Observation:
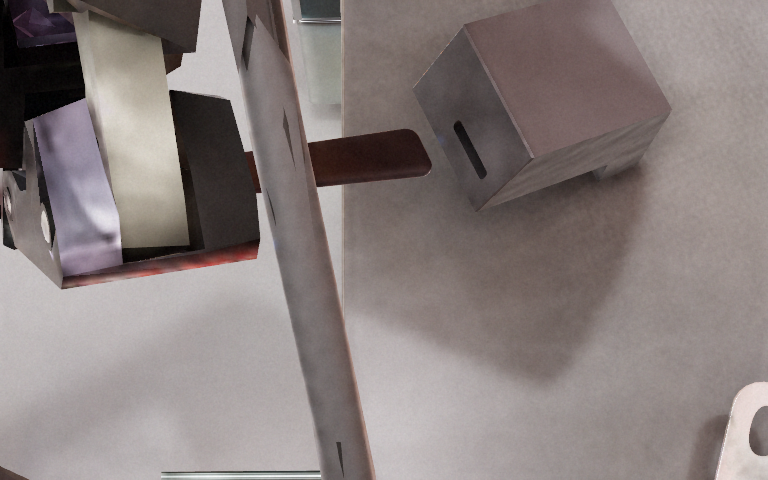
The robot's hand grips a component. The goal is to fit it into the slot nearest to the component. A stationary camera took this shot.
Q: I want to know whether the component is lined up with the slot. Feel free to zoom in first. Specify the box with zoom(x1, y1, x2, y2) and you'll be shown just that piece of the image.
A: zoom(320, 0, 610, 290)
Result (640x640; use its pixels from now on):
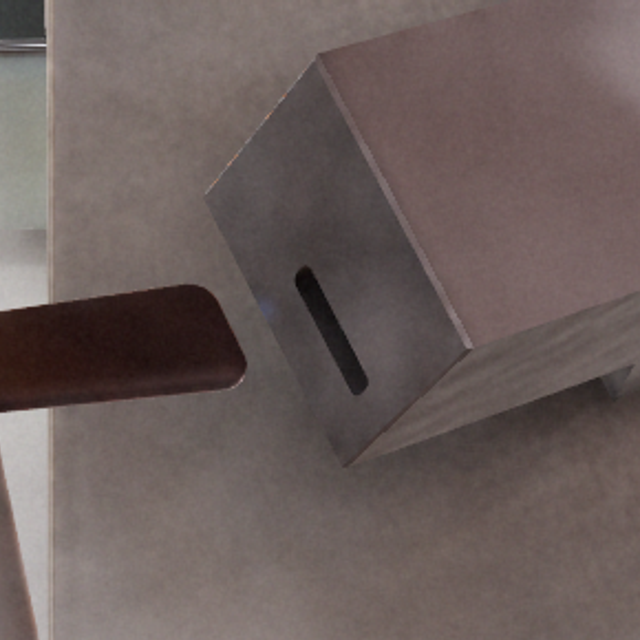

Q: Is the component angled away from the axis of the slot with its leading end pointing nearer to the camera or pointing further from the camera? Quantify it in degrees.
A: 6.1° nearer

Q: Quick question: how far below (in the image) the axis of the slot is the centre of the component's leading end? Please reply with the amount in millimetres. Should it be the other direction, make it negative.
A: -3.0

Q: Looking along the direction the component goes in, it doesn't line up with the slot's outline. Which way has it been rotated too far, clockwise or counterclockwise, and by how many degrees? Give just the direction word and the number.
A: counterclockwise 16.5

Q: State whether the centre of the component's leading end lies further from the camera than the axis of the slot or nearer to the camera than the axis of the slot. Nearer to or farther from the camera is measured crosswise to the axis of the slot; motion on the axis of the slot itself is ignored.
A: further

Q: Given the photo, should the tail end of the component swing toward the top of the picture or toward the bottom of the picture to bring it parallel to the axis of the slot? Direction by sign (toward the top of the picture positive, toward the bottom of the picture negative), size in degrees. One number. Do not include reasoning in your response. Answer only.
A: -9.8

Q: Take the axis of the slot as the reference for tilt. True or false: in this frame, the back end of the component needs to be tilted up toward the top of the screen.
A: False
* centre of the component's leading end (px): (230, 333)
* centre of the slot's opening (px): (331, 330)
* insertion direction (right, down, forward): [0.82, -0.29, 0.49]
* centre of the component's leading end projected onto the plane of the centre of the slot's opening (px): (314, 306)
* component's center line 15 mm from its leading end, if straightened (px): (112, 371)
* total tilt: 11.6°
